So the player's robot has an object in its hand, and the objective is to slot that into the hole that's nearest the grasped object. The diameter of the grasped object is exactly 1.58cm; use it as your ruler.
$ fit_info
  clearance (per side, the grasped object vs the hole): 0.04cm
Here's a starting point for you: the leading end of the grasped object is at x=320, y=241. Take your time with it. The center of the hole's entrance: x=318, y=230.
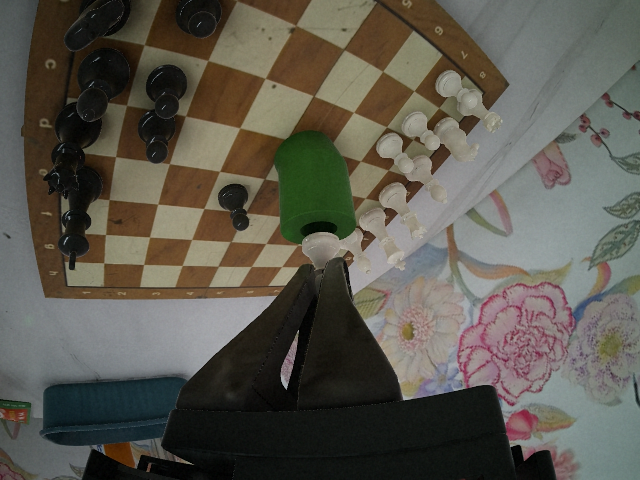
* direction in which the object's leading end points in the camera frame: [-0.07, -0.86, 0.50]
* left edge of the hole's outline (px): x=300, y=232
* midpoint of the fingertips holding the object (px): x=324, y=271
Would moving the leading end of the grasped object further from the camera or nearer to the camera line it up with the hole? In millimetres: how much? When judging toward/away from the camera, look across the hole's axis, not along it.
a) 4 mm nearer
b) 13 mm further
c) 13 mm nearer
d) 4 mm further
d
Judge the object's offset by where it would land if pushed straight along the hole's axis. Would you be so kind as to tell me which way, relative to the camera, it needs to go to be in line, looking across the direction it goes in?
Away from the camera
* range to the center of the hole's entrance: 14.3 cm
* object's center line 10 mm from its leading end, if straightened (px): x=322, y=263
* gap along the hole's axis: 7 mm
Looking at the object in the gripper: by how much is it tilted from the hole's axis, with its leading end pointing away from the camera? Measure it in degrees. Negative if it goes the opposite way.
+6
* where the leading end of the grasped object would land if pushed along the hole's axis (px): x=319, y=225
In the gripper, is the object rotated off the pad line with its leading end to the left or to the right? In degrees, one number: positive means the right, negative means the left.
0
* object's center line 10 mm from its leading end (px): x=322, y=262
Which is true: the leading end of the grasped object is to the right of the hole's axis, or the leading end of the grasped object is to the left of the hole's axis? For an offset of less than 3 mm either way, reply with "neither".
neither
